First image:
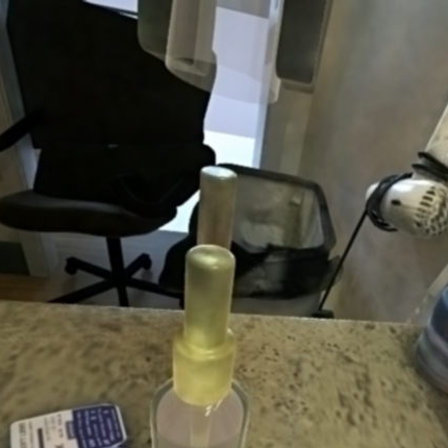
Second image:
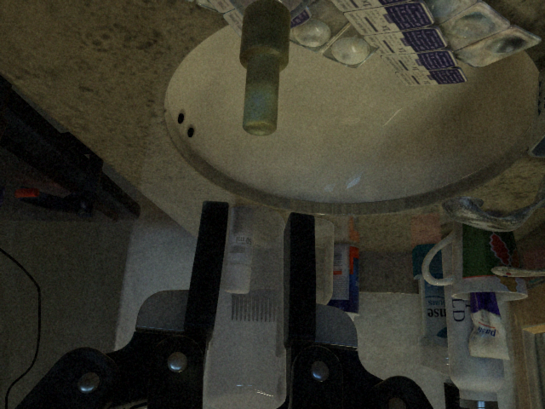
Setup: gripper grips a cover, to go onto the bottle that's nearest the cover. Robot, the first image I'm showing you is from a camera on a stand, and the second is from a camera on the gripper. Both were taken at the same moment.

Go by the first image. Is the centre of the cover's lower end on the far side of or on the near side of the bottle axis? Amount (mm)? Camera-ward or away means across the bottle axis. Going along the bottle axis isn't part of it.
far side, 2.6 mm
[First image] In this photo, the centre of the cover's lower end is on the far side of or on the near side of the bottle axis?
far side
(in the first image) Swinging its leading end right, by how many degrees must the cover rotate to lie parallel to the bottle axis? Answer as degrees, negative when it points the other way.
6
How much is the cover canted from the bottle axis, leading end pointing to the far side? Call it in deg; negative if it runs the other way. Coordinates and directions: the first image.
-21
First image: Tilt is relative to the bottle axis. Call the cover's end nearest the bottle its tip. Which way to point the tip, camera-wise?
Away from the camera.
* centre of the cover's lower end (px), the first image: (223, 83)
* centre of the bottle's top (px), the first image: (211, 254)
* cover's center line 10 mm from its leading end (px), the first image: (232, 23)
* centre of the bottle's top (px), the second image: (259, 129)
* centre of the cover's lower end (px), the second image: (251, 225)
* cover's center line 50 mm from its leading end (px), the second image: (245, 385)
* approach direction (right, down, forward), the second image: [0.06, -0.95, 0.32]
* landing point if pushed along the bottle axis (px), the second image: (259, 126)
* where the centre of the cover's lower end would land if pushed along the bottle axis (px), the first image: (212, 249)
